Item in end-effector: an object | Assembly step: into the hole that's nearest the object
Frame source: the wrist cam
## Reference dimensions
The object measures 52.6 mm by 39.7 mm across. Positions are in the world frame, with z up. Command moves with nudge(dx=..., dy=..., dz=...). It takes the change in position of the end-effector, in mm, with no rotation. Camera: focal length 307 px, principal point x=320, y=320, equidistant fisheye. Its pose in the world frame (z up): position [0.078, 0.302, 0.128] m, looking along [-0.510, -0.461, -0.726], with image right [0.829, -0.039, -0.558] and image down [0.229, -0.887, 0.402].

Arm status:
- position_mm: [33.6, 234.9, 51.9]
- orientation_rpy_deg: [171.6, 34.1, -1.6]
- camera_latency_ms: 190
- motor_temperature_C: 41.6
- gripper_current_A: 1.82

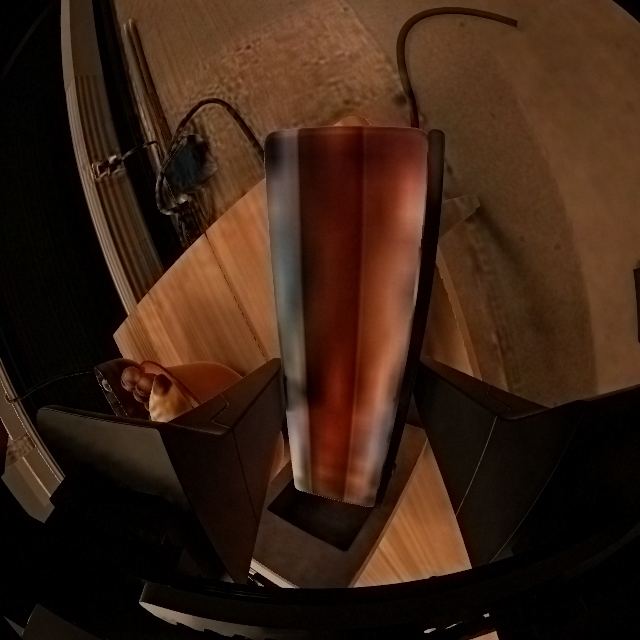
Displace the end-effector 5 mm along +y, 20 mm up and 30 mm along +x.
nudge(dx=30.0, dy=5.0, dz=20.0)
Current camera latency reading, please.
190 ms
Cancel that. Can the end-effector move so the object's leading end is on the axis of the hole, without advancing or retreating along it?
nudge(dx=0.3, dy=0.0, dz=15.3)
